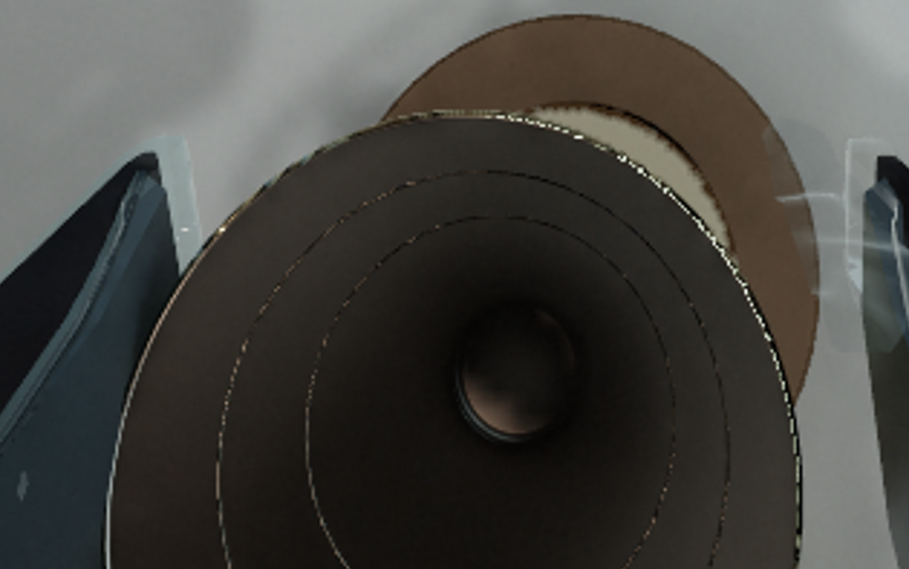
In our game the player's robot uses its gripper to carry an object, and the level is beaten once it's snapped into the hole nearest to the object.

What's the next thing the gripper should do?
Shift the object 0.0008 m toward the top of the picture. Then slide it straight in.

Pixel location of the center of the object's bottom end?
[563, 293]

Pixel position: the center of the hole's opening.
[572, 271]

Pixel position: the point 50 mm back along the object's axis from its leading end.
[538, 335]

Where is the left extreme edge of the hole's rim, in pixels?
[411, 271]

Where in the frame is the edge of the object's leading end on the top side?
[566, 103]

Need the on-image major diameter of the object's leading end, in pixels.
398 px

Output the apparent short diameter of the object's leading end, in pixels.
355 px

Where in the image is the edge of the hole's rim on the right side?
[733, 271]

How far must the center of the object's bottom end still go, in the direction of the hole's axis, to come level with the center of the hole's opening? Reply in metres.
Can't tell exactly when looking along the axis: roughly 0.0140 to 0.0400 m. A look from the side would settle it.

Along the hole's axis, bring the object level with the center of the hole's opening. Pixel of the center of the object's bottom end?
[574, 277]
